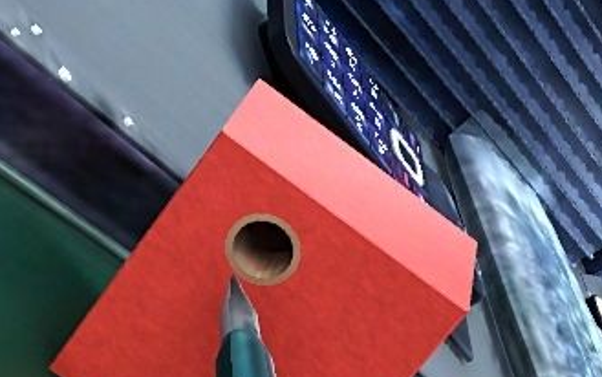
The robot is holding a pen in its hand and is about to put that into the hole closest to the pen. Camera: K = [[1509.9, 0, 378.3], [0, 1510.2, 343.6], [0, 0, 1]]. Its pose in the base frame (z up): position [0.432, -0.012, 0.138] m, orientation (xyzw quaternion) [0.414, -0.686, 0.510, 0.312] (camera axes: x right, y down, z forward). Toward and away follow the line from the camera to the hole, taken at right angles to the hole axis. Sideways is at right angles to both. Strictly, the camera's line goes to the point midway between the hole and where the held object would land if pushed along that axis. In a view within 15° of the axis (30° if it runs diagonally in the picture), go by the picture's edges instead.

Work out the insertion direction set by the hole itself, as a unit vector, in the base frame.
[0.30, -0.95, 0.00]
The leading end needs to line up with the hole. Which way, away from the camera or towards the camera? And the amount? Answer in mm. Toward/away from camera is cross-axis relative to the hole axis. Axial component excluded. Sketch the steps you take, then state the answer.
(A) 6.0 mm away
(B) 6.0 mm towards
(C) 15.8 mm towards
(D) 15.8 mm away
Leading end at [232, 276], hole at [262, 249]
Gap along the axis ≈ 3.0 mm
Pushed straight in, it lands at [236, 270]
Its miss has a component of 30.4 px away from the camera
Scale that way ≈ 5.05 px/mm
Offset = 30.4 / 5.05 = 6.0 mm
=> B
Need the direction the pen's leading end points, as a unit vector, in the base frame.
[0.55, -0.83, -0.11]
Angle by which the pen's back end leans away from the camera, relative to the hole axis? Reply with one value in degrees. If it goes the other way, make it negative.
3
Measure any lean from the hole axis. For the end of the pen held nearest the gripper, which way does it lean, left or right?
right
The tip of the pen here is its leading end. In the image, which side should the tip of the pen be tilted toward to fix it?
Right
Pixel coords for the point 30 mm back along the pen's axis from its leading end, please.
[244, 370]
